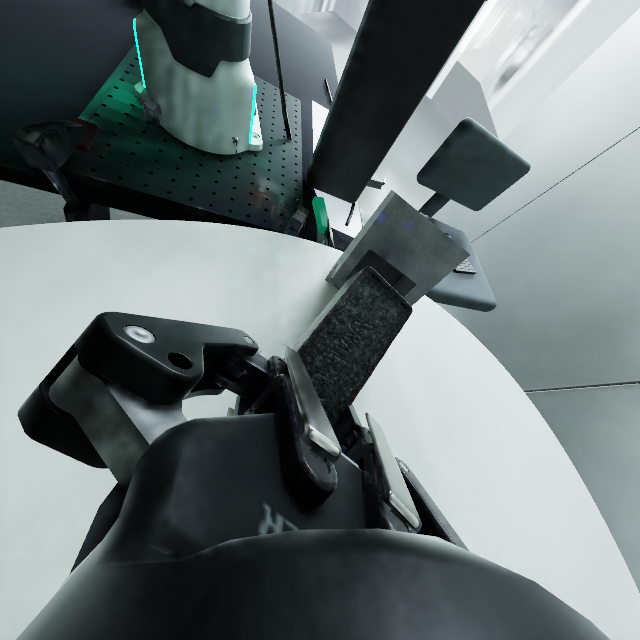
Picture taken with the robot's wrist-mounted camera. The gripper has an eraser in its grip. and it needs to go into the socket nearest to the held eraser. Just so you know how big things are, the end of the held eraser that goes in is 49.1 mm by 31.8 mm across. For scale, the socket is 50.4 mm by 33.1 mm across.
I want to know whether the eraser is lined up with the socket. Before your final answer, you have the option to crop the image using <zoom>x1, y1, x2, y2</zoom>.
<zoom>220, 150, 520, 450</zoom>
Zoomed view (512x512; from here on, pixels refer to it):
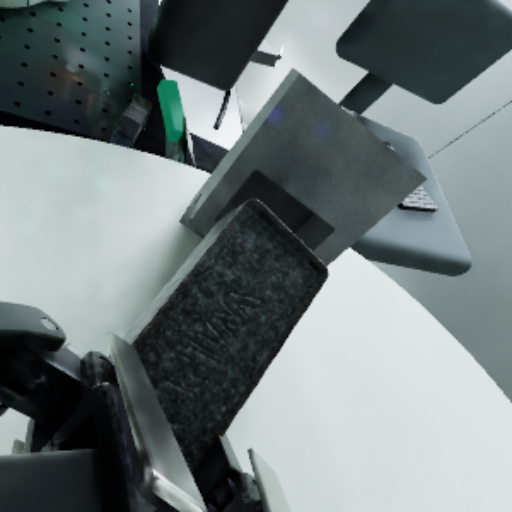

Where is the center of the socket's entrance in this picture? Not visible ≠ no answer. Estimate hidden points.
[273, 224]

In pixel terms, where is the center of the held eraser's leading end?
[274, 241]

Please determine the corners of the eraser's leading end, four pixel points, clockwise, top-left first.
[224, 218], [256, 194], [332, 268], [288, 278]

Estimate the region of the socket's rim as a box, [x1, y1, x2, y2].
[213, 167, 336, 274]

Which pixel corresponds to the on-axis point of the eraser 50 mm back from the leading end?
[211, 325]

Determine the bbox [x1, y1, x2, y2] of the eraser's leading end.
[224, 194, 332, 278]

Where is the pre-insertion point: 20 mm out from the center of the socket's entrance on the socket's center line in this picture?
[273, 242]

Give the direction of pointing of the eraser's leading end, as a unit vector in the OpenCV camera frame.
[0.61, -0.75, 0.27]

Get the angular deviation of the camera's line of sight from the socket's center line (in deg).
23°

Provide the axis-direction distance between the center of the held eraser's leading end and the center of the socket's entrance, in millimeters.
19.4 mm

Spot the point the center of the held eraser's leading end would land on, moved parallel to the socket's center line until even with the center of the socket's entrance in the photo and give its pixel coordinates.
[273, 224]

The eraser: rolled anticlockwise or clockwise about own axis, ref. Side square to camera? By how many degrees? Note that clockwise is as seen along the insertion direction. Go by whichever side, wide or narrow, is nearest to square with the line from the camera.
Clockwise, 18°

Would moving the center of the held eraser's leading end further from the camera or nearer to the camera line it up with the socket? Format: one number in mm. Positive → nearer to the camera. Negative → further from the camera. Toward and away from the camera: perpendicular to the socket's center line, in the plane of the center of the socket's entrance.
-0.1

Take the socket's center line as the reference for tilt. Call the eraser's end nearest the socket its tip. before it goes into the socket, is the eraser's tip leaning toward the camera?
yes

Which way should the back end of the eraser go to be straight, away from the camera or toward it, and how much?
Toward the camera, 27 degrees.

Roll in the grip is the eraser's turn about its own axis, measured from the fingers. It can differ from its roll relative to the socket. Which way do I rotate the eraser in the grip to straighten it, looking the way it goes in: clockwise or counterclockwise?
counterclockwise

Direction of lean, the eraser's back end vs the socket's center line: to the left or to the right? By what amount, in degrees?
Left, 32°

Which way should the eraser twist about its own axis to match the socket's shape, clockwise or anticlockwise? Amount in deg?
Anticlockwise, 5°

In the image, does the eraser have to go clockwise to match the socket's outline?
No.
